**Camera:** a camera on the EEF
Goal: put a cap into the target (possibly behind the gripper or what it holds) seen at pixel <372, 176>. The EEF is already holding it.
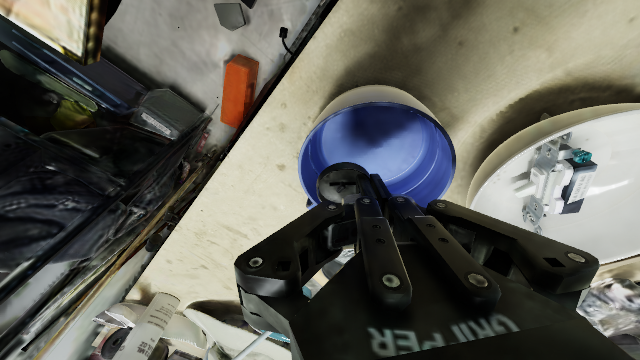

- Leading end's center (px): (343, 183)
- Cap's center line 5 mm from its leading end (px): (344, 188)
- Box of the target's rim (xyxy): [301, 106, 451, 224]
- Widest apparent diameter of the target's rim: 151 px
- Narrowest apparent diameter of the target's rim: 118 px
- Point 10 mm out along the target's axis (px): (372, 185)
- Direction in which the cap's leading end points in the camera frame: [-0.01, -0.64, 0.77]
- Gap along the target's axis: 6 mm
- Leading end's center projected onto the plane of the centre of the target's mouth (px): (344, 178)

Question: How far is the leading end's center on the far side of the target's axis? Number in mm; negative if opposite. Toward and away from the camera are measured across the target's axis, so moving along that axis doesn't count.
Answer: 2

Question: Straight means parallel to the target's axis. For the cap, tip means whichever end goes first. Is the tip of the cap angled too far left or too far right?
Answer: Too far left

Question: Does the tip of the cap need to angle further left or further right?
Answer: Further right

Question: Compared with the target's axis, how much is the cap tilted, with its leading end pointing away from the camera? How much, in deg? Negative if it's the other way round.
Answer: -1
